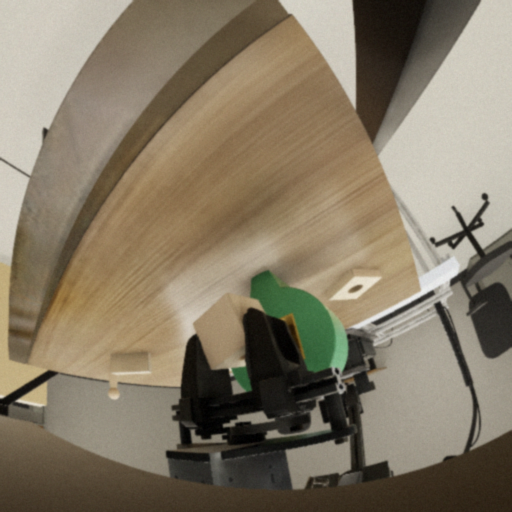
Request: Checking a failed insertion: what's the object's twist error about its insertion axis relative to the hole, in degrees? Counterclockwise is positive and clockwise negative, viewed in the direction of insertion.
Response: 13.4°
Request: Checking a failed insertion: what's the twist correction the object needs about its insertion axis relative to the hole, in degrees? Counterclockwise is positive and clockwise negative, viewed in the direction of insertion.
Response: -13.4°
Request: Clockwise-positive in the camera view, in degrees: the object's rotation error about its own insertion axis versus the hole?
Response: -13.4°
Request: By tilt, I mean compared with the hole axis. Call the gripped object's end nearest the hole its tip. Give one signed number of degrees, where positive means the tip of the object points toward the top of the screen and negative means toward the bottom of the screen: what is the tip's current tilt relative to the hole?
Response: 9.2
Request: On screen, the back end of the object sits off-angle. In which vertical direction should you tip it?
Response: Up
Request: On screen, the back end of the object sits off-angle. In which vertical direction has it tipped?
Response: Down
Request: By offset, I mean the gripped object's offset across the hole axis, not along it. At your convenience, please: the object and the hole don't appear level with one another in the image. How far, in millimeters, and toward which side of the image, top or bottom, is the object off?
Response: Toward the top, 1.7 mm
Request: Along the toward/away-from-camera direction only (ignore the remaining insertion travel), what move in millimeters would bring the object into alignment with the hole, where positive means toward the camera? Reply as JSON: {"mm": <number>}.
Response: {"mm": 2.2}
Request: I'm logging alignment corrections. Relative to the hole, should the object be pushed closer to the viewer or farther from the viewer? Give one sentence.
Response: It should be pushed closer to the viewer.
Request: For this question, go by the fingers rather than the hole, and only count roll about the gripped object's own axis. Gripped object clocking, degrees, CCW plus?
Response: +13.6°
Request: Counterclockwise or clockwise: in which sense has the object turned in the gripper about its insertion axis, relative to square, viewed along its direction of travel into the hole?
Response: Counterclockwise
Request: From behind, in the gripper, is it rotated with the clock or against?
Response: against
